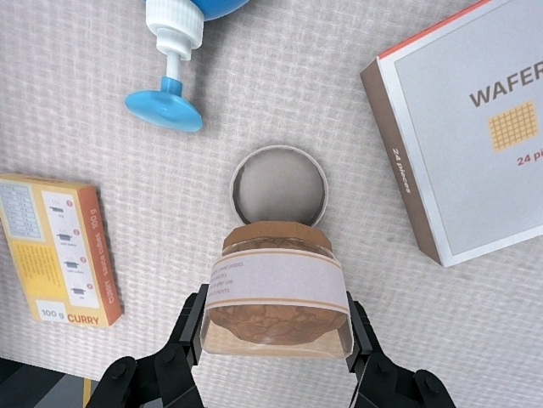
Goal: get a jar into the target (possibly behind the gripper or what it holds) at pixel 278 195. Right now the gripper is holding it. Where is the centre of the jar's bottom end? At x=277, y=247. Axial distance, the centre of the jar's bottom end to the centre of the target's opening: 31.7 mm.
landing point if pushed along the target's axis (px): x=277, y=230

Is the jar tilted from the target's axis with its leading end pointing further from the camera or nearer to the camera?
nearer
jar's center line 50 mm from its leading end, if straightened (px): x=275, y=295

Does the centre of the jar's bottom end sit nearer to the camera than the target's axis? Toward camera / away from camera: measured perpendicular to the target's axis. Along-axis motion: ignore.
no

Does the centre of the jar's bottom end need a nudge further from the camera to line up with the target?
no
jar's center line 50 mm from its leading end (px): x=275, y=327
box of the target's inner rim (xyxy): [232, 147, 325, 238]
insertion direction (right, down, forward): [0.05, -0.26, 0.96]
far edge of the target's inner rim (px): x=276, y=238
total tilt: 39°
